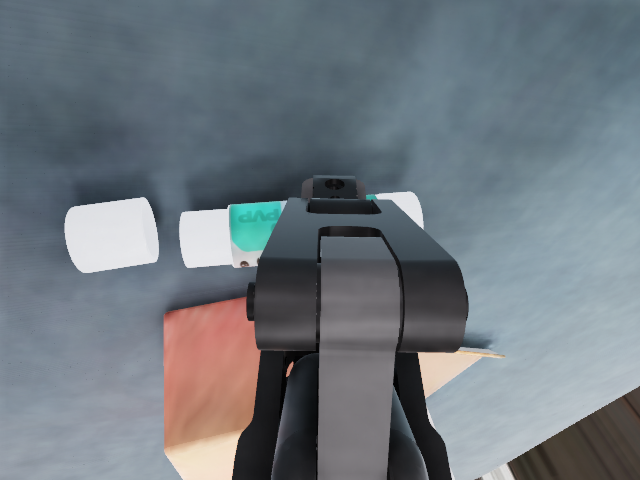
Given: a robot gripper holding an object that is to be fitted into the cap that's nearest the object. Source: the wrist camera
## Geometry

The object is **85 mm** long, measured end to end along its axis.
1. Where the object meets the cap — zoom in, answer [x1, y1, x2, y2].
[110, 150, 330, 370]
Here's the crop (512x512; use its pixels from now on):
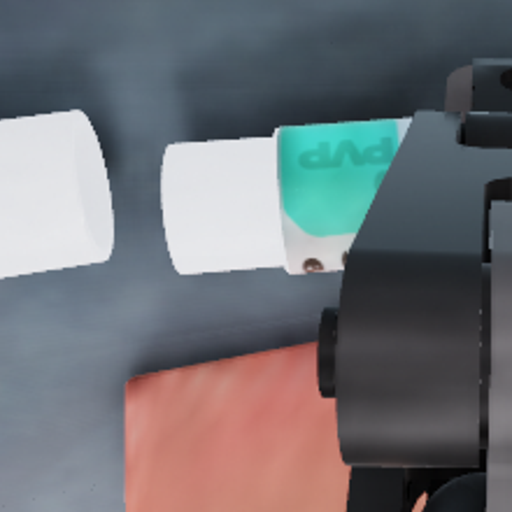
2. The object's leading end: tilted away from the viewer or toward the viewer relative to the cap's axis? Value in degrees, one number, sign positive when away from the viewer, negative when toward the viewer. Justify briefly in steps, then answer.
If it were straight, the object would be seen about 83° from end-on
It's seen about 79° from end-on
Its back end leans 83 - 79 = 4° toward the viewer, so its leading end points away from the viewer
Answer: 4
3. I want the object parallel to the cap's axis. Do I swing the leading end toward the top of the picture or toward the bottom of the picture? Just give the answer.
Down
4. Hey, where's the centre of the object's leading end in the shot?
x=176, y=209
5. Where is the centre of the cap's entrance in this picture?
x=93, y=185
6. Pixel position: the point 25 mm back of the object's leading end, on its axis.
x=339, y=196
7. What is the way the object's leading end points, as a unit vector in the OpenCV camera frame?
[-0.99, 0.08, -0.11]
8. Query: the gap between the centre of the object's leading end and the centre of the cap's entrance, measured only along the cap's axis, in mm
11.8 mm
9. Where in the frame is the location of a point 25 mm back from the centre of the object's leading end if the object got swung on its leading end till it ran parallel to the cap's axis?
x=337, y=184
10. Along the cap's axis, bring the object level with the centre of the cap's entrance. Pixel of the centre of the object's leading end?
x=97, y=221
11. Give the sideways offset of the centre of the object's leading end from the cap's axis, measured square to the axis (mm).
5.8 mm
